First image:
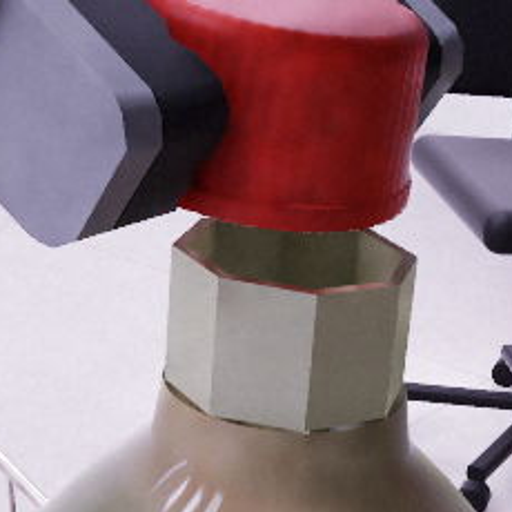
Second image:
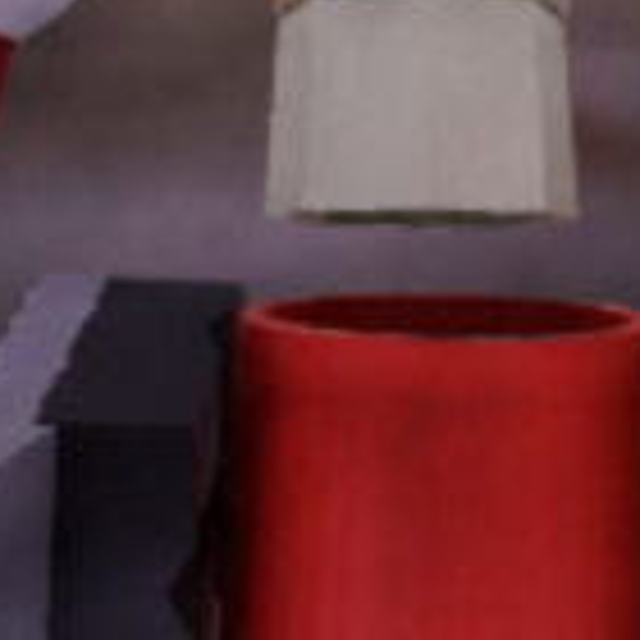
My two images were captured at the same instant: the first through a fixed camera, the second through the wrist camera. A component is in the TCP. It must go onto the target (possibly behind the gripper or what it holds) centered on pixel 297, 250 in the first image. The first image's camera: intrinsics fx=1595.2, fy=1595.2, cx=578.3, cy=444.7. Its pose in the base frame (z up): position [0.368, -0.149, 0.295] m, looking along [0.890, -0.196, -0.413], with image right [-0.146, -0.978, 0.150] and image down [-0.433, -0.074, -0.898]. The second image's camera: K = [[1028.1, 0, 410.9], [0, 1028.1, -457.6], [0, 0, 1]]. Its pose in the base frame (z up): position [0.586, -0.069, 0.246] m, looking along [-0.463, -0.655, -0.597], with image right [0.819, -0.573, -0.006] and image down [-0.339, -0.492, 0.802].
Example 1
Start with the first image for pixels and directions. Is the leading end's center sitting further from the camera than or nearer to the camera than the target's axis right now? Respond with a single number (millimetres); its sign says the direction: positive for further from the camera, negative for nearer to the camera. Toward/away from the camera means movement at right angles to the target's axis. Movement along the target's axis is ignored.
5
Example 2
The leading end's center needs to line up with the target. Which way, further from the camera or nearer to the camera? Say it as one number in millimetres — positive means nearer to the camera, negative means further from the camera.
5
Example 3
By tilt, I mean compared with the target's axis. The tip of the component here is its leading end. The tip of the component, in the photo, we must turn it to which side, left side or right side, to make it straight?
right
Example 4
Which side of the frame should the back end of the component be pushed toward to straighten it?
Left
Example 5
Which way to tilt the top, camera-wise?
Away from the camera.
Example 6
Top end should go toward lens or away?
away
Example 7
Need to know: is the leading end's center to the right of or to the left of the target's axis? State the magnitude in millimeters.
left, 4 mm
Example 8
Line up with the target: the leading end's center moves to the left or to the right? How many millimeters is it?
right, 4 mm
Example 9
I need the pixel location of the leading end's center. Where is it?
(261, 175)
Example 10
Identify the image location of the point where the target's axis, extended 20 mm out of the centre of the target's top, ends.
(312, 58)
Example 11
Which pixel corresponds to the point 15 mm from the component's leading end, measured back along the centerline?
(281, 34)
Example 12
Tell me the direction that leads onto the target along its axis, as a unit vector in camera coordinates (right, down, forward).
[-0.15, 0.90, 0.41]
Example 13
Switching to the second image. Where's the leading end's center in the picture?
(446, 313)
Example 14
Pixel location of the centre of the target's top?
(419, 219)
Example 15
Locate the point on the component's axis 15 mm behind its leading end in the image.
(447, 598)
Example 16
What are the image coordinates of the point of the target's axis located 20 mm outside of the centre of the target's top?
(419, 560)
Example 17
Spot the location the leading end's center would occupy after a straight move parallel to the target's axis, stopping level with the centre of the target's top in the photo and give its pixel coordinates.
(445, 213)
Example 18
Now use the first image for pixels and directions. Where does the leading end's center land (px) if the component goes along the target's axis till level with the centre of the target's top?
(257, 230)
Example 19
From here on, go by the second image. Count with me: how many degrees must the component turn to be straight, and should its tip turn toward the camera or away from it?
5 degrees, away from the camera.
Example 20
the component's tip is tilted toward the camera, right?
yes
